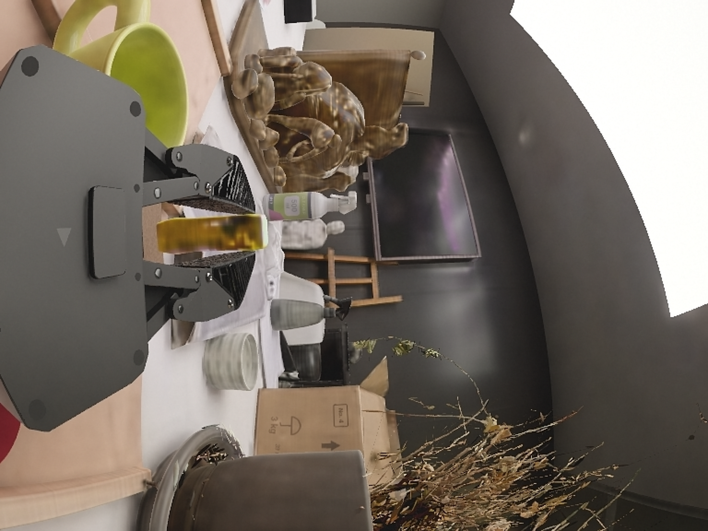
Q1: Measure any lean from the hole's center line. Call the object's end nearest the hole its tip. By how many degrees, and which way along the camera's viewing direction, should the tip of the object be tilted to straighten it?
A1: 11° toward the camera
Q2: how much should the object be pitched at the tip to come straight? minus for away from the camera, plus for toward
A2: +11°
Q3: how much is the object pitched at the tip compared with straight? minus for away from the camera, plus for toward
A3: -11°
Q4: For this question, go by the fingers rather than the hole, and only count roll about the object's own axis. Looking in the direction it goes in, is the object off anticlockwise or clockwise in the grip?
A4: anticlockwise
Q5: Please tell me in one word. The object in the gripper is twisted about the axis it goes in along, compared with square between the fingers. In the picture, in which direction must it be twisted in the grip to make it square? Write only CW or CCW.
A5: CW
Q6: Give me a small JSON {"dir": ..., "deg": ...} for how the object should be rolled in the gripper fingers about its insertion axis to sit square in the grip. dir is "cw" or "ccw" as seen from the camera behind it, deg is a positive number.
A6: {"dir": "cw", "deg": 5}
